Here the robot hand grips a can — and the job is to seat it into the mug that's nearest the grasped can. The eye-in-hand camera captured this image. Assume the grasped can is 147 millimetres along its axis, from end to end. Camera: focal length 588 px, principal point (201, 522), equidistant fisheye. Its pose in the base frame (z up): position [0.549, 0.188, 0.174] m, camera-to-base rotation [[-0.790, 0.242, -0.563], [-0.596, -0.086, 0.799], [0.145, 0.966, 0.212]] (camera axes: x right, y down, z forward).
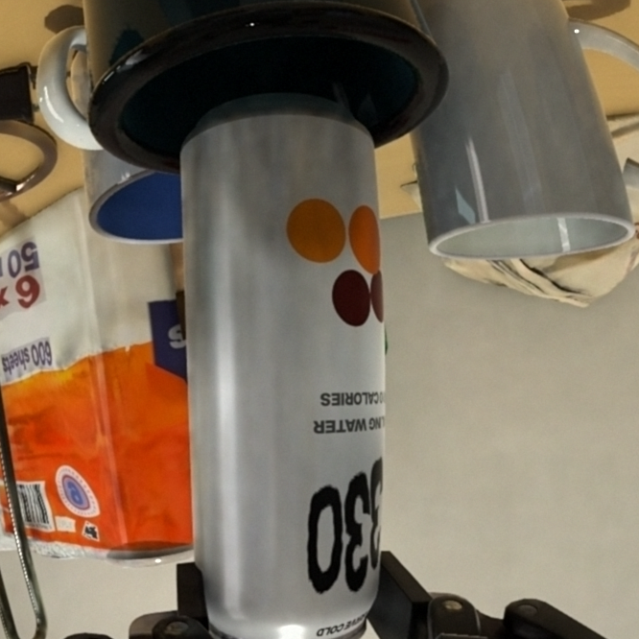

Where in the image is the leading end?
(275, 126)
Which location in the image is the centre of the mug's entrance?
(270, 114)
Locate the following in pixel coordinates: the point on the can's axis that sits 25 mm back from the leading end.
(281, 205)
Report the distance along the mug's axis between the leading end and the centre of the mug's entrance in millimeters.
4.6 mm
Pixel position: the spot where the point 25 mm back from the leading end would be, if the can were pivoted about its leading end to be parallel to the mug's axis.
(290, 204)
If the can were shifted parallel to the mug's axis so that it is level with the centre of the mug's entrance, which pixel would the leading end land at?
(272, 113)
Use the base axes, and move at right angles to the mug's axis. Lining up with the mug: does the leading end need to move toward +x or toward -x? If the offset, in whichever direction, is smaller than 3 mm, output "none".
none
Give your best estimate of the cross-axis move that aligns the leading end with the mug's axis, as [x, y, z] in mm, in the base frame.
[0.3, 0.6, 0.0]
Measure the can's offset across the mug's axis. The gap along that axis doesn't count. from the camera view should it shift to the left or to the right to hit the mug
to the left
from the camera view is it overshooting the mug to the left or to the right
to the right
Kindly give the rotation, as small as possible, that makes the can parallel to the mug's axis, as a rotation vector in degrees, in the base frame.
[4, -4, 0]
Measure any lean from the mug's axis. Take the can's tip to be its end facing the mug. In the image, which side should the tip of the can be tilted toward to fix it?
Left
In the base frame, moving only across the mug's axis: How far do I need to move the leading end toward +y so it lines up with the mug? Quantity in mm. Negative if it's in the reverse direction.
0.6
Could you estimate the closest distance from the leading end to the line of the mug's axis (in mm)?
0.7
